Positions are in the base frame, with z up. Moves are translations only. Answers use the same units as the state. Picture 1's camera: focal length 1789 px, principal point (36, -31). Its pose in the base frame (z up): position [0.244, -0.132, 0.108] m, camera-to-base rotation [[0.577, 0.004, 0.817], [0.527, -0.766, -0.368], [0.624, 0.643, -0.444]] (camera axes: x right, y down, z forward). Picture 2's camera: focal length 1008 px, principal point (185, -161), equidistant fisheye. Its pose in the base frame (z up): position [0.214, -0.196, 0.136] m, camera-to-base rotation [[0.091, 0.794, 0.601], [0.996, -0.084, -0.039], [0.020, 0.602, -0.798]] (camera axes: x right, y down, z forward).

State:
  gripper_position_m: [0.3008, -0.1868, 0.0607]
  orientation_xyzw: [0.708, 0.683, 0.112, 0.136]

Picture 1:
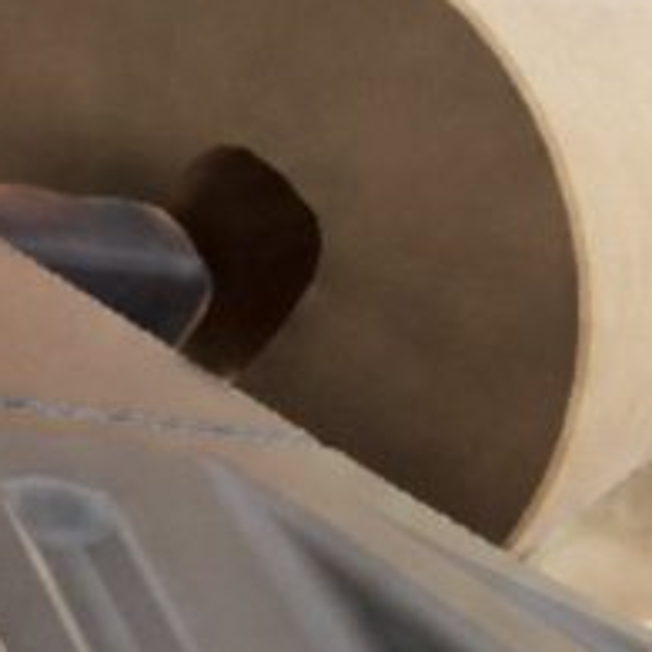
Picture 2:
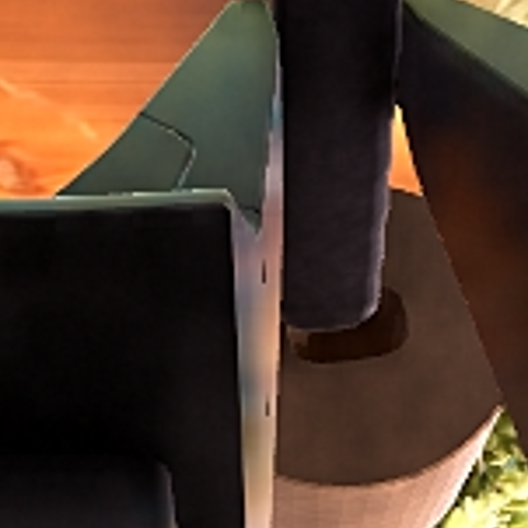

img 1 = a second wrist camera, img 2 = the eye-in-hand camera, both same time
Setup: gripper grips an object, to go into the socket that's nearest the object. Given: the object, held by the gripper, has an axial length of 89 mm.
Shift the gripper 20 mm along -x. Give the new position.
[0.2808, -0.1868, 0.0607]
